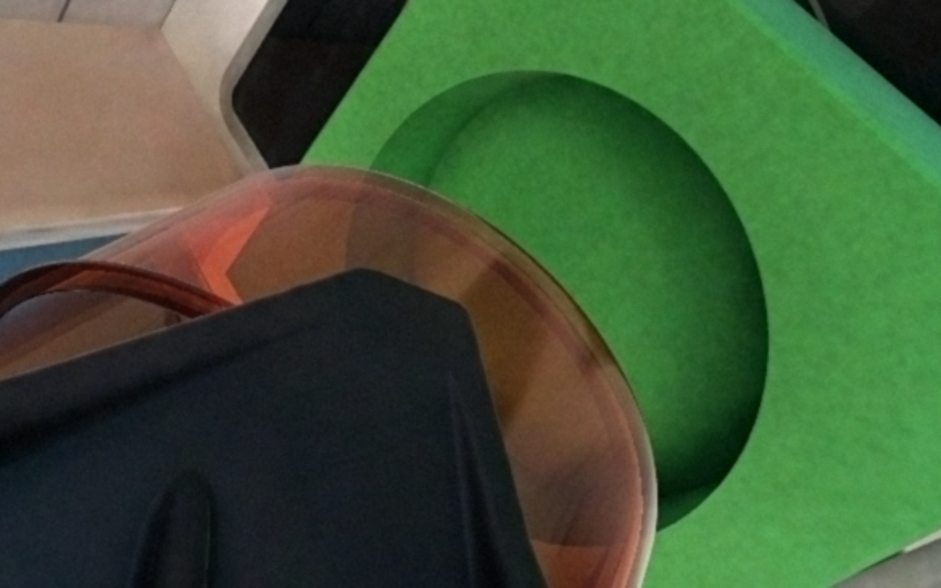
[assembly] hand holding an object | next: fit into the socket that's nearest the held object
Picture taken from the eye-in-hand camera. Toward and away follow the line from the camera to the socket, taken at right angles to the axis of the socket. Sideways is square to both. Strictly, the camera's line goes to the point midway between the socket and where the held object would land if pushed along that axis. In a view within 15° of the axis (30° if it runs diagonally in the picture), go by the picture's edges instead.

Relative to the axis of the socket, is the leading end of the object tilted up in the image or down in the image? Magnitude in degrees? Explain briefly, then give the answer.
Leading end at [381, 413]
10 mm back along its center line: [344, 455]
If it were straight, that would be at [333, 433]
The difference has a component of 24.6 px down in the image
At about 7.54 px/mm, that's 24.6 / 7.54 = 3.3 mm
Its tail end leans asin(3.3 / 10) = 19° that way, so its leading end points up in the image
=> 19 degrees up

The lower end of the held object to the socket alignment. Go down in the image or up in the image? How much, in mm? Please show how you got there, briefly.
Leading end at [381, 413], socket at [516, 308]
Gap along the axis ≈ 36.1 mm
Pushed straight in, it lands at [514, 358]
Its miss has a component of 45.2 px down in the image
Scale that way ≈ 5.8 px/mm
Offset = 45.2 / 5.8 = 7.8 mm
=> 7.8 mm up

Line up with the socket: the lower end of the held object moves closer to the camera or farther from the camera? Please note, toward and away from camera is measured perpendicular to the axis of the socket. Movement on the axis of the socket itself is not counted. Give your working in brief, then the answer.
Leading end at [381, 413], socket at [516, 308]
Gap along the axis ≈ 36.1 mm
Pushed straight in, it lands at [514, 358]
Its miss has a component of 20.7 px farther from the camera
Scale that way ≈ 4.69 px/mm
Offset = 20.7 / 4.69 = 4.4 mm
=> Closer

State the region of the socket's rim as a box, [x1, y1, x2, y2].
[344, 70, 768, 546]

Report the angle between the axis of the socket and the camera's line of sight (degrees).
34

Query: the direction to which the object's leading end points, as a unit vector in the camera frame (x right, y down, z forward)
[0.53, -0.38, 0.76]

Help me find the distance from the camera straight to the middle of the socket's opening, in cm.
15.2 cm

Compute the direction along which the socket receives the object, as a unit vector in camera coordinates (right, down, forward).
[0.68, -0.09, 0.73]
